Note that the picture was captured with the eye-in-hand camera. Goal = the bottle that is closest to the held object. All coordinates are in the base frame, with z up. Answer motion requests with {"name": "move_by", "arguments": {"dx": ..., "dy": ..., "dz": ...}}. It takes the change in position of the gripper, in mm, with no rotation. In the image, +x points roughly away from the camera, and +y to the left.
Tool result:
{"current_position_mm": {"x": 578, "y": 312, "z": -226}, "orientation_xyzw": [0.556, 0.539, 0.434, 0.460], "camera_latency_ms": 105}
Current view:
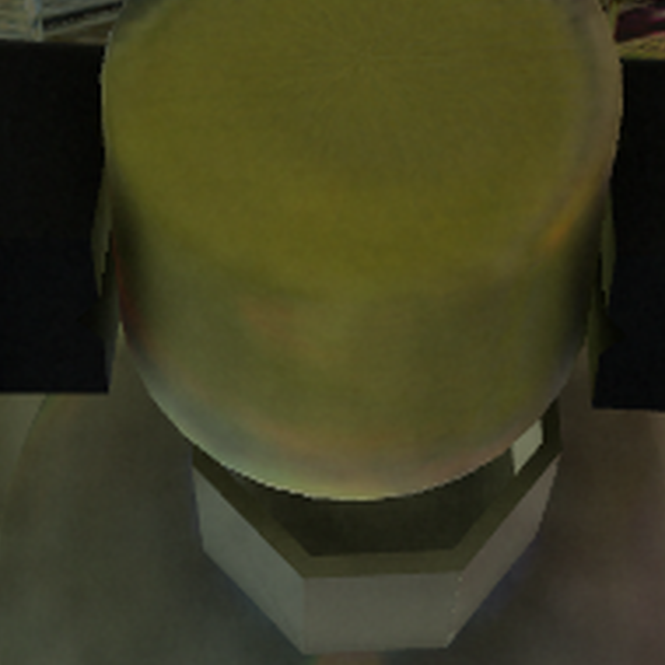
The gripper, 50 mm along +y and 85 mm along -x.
{"name": "move_by", "arguments": {"dx": -85, "dy": 50, "dz": 0}}
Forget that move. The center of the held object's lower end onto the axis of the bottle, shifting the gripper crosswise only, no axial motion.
{"name": "move_by", "arguments": {"dx": -5, "dy": -2, "dz": 0}}
